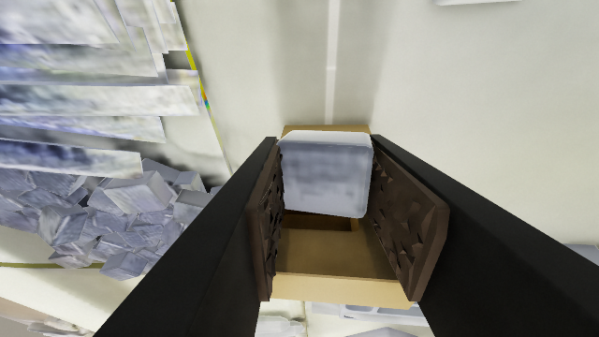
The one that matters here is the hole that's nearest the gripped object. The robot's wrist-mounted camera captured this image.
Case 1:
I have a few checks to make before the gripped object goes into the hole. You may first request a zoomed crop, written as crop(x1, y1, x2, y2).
crop(230, 110, 410, 290)
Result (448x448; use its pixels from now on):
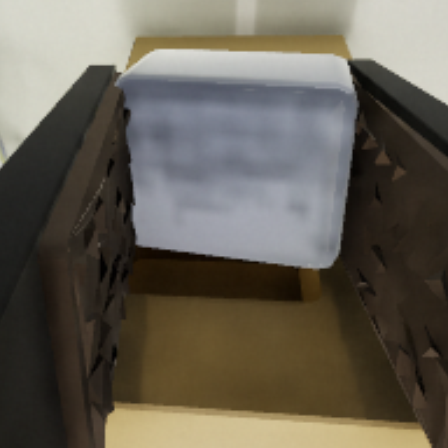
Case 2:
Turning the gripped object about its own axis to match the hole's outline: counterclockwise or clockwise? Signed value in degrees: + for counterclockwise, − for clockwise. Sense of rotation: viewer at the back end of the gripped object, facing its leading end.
8.6
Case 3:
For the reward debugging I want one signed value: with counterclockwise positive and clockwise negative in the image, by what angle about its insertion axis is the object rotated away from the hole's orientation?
-8.6°
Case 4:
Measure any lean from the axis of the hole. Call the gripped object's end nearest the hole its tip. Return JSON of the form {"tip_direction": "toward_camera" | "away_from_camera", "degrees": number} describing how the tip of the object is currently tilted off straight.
{"tip_direction": "toward_camera", "degrees": 15.5}
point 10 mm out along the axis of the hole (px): (211, 205)
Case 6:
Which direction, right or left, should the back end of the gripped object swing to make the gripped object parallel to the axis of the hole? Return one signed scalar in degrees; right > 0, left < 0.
-0.1
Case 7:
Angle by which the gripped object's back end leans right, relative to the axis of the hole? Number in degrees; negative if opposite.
0.1
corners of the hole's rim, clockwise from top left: (122, 202), (307, 207), (323, 303), (101, 292)
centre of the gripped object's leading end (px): (232, 229)
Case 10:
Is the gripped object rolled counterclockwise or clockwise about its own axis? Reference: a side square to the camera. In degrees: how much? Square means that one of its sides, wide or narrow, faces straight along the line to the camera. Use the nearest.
clockwise, 7.2 degrees
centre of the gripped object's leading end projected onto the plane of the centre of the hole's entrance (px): (231, 247)
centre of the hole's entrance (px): (211, 247)
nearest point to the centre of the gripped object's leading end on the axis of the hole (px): (211, 229)
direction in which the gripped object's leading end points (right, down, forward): [0.03, 0.92, 0.40]
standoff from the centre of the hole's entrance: 5 mm
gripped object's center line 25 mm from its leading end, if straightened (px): (236, 101)
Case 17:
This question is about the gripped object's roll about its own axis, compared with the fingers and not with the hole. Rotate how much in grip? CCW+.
+13.5°
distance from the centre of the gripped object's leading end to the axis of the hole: 3 mm
